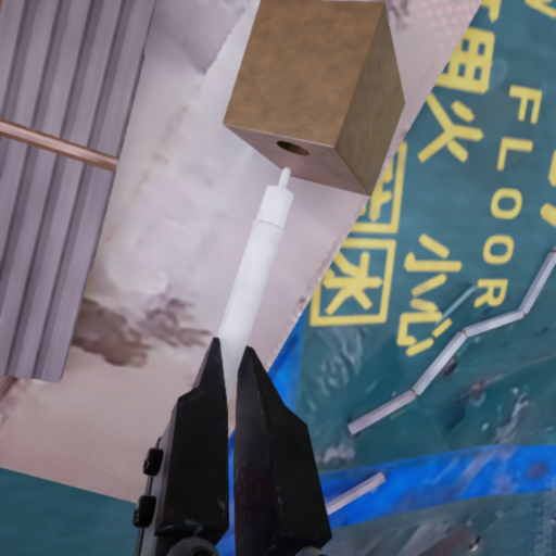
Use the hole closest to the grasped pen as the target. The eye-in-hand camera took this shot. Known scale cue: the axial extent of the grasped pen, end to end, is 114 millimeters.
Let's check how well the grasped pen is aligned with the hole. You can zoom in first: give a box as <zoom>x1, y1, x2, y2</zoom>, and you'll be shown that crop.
<zoom>170, 100, 390, 320</zoom>
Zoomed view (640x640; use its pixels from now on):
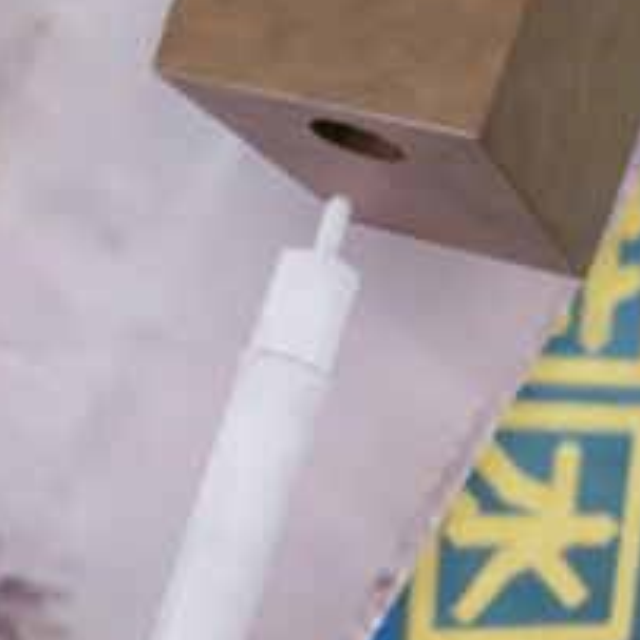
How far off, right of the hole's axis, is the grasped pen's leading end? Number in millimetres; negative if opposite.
0.3
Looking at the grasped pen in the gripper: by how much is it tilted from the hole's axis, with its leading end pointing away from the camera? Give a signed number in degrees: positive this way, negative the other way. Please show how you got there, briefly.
If it were straight, the grasped pen would be seen about 80° from end-on
It's seen about 70° from end-on
Its rear end leans 80 - 70 = 10° toward the camera, so its leading end points away from the camera
So: 10
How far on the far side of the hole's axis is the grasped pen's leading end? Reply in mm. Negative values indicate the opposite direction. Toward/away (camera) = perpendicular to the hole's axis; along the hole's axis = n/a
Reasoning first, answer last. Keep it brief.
Leading end at (342, 197), hole at (358, 141)
Gap along the axis ≈ 7.7 mm
Pushed straight in, it lands at (364, 132)
Its miss has a component of 10.5 px toward the camera
Scale that way ≈ 2.11 px/mm
Offset = 10.5 / 2.11 = 5.0 mm
So: -5.0
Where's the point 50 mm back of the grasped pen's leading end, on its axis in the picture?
(208, 608)
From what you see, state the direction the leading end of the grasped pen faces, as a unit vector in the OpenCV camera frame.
[0.31, -0.95, 0.05]
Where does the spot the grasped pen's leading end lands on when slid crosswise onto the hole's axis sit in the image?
(337, 203)
